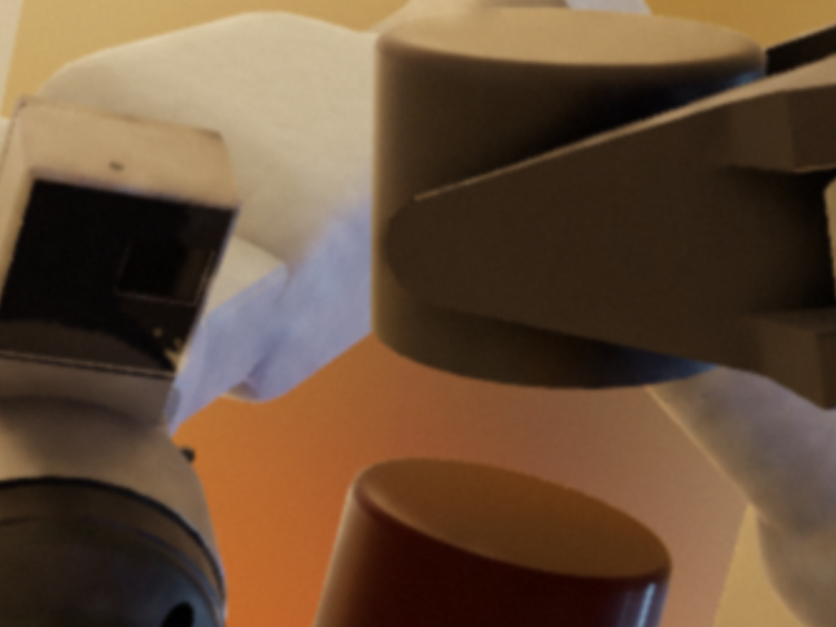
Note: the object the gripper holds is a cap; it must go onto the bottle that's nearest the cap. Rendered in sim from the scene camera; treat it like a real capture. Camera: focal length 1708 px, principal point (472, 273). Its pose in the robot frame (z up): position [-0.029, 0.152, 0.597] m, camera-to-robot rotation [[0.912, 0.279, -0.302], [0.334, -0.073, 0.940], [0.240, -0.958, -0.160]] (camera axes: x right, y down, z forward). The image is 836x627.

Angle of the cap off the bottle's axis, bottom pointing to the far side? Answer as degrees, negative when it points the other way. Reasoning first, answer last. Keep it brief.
If it were straight, the cap would be seen about 80° from end-on
It's seen about 72° from end-on
Its upper end leans 80 - 72 = 8° to the near side, so its bottom points to the far side
=> +8

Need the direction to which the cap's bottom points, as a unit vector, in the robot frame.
[0.15, 0.19, -0.97]

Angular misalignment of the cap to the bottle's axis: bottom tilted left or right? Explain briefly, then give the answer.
Bottom at (556, 323)
20 mm back along its center line: (567, 83)
If it were straight, that would be at (618, 87)
The difference has a component of 49.2 px left
At about 12.49 px/mm, that's 49.2 / 12.49 = 3.9 mm
Its upper end leans asin(3.9 / 20) = 11° that way, so its bottom points right
=> Right

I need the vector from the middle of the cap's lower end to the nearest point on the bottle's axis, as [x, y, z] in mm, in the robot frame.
[0.6, 0.0, 0.0]

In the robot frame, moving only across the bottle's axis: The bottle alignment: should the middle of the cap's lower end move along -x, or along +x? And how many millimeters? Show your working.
Move right ≈ 0.6 mm, along [0.97, 0.25, 0.00]
Move to the far side ≈ -0.1 mm, along [-0.25, 0.97, 0.00]
x: 0.6 × 0.97 + -0.1 × -0.25 = 0.6 mm
=> 0.6 mm +x
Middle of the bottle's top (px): (514, 513)
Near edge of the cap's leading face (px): (545, 388)
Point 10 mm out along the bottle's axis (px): (543, 400)
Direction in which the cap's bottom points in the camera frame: [-0.03, 0.96, 0.29]
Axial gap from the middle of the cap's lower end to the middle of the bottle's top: 16.6 mm
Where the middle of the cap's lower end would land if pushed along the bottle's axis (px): (508, 510)
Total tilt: 14°
